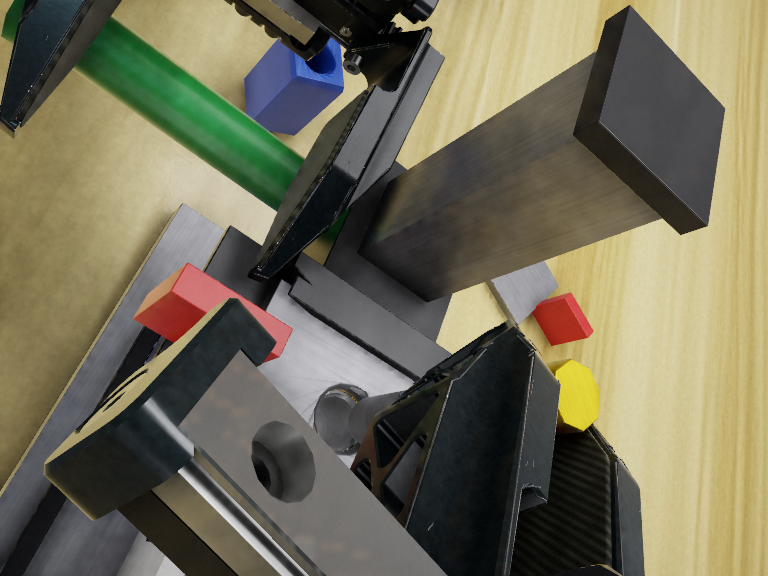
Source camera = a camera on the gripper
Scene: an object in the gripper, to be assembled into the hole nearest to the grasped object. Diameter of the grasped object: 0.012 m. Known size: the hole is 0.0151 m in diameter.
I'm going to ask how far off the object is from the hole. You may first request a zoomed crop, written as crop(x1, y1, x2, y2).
crop(260, 340, 410, 490)
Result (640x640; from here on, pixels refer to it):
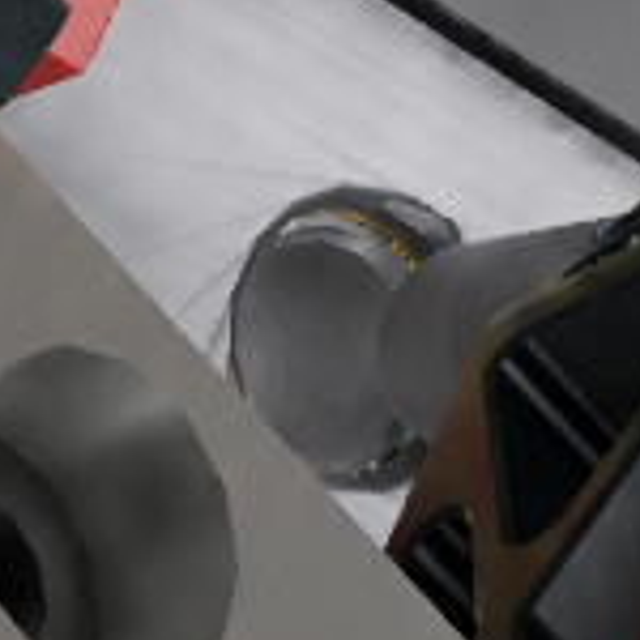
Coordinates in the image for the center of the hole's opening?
(366, 337)
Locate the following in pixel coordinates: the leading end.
(447, 354)
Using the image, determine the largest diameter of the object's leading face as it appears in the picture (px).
196 px
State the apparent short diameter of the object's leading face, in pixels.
161 px
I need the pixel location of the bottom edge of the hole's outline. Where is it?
(387, 486)
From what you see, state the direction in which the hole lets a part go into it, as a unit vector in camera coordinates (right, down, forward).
[-0.56, 0.23, 0.80]
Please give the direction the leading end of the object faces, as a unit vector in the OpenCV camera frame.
[-0.56, 0.23, 0.79]
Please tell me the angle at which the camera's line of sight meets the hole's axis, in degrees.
31°
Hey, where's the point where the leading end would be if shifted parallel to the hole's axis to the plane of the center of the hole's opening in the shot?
(439, 356)
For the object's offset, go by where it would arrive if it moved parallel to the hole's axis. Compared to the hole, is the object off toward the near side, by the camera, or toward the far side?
Toward the far side, 4.7 mm.
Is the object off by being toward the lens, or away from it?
Away from the lens, 4.7 mm.
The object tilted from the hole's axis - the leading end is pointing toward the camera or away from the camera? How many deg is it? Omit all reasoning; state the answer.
0°
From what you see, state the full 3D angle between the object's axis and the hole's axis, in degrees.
1°
